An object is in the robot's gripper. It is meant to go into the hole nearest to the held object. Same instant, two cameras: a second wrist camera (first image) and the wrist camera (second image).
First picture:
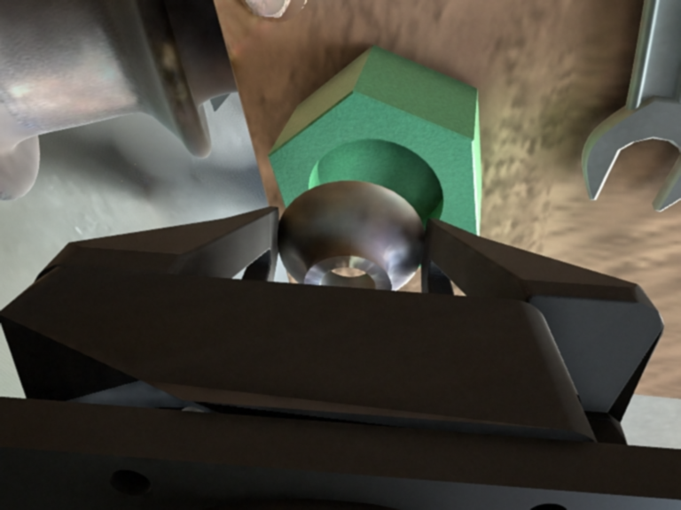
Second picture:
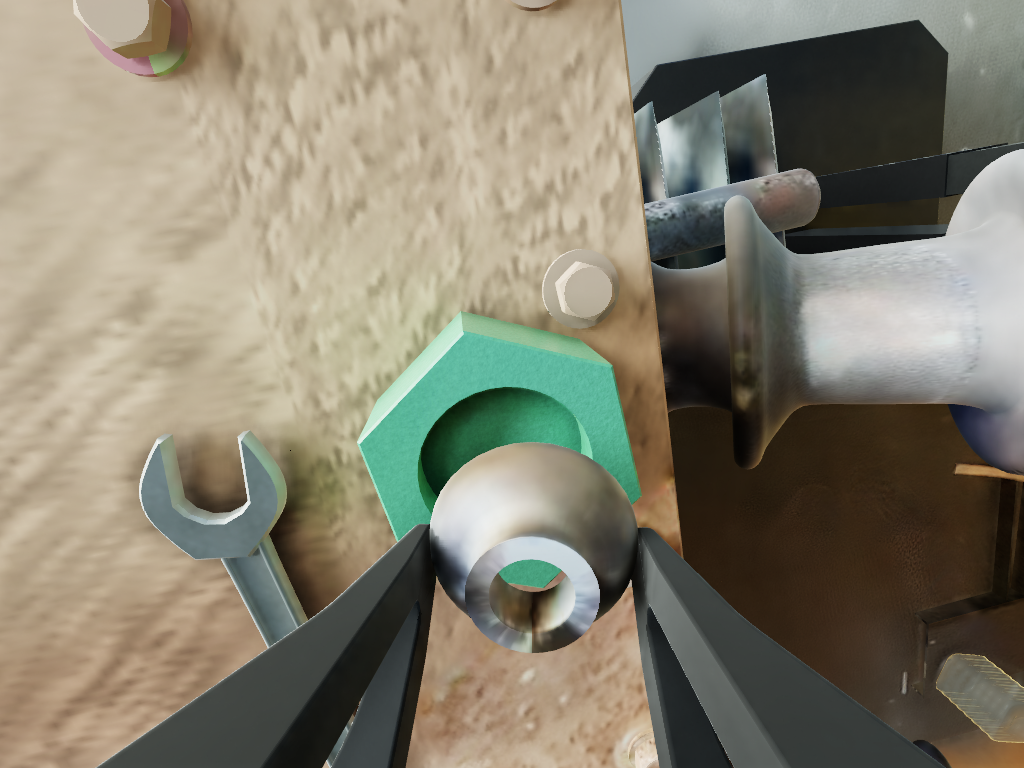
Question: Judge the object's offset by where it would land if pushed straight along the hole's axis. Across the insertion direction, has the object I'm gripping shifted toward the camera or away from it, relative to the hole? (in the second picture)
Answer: It has shifted away from the camera.

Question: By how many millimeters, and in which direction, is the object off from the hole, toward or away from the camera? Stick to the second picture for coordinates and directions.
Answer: 4 mm away from the camera

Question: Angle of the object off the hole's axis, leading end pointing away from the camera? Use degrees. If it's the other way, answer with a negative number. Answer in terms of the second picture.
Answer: 3

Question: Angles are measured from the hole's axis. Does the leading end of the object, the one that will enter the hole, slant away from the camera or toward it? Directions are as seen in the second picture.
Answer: away
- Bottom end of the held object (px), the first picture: (351, 236)
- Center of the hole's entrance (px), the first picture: (374, 199)
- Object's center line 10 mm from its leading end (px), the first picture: (349, 260)
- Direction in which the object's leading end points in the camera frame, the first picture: [0.06, -0.69, 0.72]
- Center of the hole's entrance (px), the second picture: (506, 471)
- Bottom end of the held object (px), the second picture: (532, 532)
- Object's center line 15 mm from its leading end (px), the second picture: (532, 577)
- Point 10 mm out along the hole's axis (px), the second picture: (511, 490)
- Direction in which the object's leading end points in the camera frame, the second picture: [0.05, -0.26, 0.96]
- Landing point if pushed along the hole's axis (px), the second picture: (519, 481)
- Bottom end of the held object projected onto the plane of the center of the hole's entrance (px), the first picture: (365, 190)

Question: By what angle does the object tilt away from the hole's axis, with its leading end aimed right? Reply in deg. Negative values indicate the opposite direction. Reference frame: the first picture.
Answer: -9

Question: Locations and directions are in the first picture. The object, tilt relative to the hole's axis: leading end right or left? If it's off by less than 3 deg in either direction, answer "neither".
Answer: Left
